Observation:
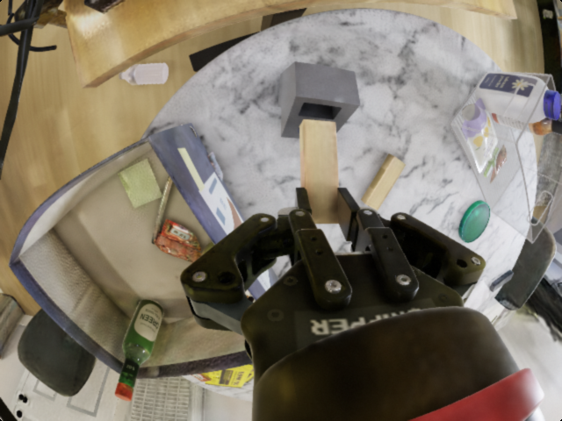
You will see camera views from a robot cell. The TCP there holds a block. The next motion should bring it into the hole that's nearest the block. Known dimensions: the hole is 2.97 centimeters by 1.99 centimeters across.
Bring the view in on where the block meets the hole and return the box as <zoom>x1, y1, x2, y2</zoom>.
<zoom>230, 60, 440, 270</zoom>
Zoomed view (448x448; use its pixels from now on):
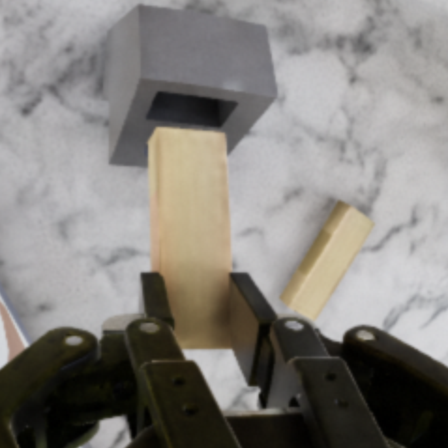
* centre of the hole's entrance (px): (191, 110)
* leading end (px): (185, 136)
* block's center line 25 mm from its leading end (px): (188, 204)
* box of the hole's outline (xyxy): [144, 91, 239, 128]
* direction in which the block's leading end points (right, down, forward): [-0.01, -1.00, 0.02]
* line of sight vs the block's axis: 68°
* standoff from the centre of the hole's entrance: 11 mm
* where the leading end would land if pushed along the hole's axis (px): (184, 110)

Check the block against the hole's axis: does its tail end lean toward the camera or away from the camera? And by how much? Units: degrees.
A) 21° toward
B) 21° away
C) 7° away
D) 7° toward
C

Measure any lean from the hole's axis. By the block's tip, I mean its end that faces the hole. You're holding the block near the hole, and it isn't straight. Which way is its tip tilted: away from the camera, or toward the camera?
toward

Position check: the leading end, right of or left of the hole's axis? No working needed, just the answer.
left

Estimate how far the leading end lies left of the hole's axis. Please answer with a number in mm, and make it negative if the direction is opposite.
2

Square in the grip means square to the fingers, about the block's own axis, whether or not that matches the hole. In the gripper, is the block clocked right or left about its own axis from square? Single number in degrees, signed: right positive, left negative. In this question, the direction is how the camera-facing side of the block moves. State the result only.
7
